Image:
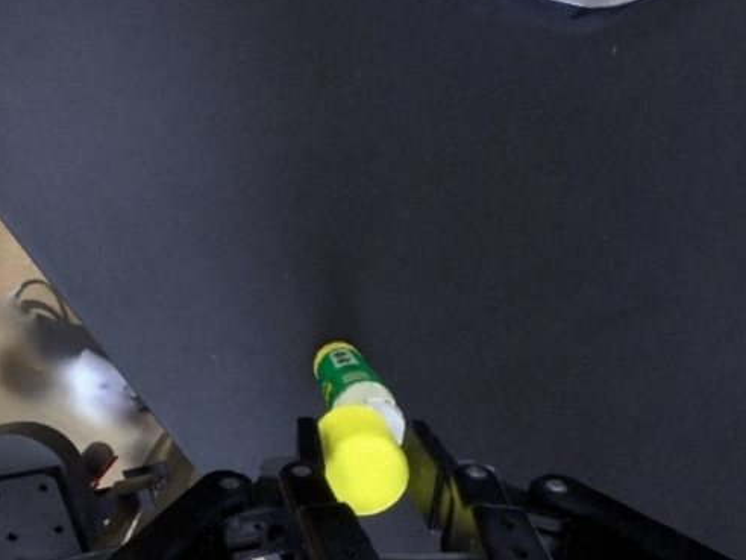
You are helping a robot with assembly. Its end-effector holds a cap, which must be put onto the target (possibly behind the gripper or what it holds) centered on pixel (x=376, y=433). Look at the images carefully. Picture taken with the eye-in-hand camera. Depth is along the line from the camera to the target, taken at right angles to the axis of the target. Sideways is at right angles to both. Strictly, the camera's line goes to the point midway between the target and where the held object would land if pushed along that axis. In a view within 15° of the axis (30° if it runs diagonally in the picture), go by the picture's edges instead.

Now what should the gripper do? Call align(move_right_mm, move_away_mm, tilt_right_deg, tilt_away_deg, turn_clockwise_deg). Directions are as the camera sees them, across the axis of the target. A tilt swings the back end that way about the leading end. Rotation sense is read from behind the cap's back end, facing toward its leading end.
align(10.3, 6.3, 1, 0, 0)
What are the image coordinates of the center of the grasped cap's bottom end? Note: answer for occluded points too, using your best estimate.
(351, 441)
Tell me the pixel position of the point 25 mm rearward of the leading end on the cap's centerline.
(362, 472)
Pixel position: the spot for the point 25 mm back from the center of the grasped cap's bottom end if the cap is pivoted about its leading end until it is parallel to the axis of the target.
(364, 471)
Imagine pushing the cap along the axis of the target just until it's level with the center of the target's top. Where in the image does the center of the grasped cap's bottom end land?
(347, 431)
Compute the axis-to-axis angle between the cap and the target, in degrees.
1°
